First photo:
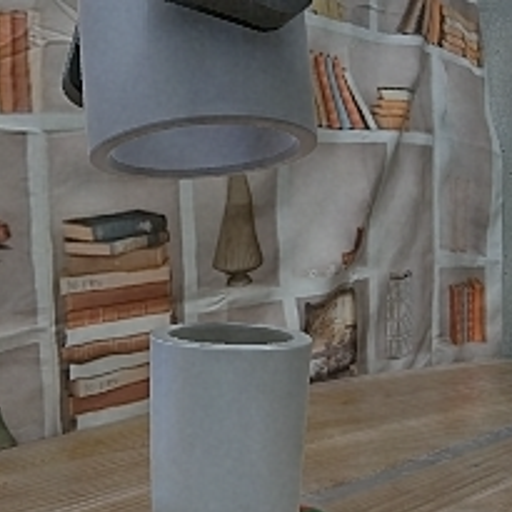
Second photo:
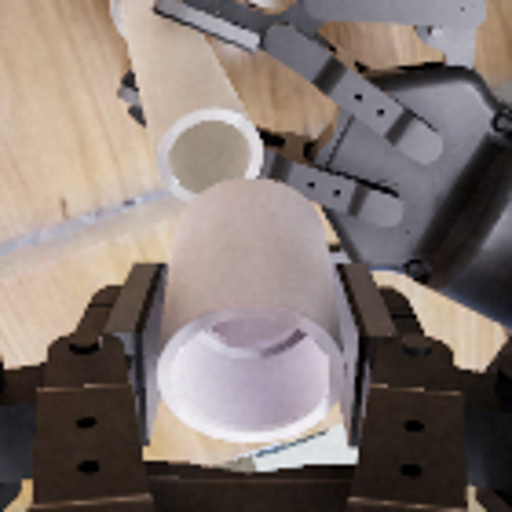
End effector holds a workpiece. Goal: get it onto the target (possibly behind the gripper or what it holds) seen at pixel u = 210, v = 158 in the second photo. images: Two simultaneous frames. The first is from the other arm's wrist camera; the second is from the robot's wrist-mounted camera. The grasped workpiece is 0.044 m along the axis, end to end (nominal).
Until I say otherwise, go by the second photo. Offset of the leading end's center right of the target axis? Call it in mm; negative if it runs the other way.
1.6
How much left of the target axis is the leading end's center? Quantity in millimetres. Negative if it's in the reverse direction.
-1.6
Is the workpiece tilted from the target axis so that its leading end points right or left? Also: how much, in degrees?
Right, 11°
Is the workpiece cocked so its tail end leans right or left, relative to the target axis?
Left
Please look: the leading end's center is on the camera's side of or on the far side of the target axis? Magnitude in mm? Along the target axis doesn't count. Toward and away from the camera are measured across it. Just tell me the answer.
Far side, 7.8 mm
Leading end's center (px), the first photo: [203, 153]
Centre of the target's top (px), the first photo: [230, 332]
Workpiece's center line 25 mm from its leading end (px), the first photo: [190, 13]
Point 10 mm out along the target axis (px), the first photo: [232, 273]
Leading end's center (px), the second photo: [249, 243]
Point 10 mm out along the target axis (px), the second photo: [217, 177]
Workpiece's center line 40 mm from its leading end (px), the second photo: [250, 366]
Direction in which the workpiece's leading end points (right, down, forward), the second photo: [0.04, -0.61, 0.79]
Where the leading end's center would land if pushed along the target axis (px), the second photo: [226, 181]
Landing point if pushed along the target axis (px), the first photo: [201, 338]
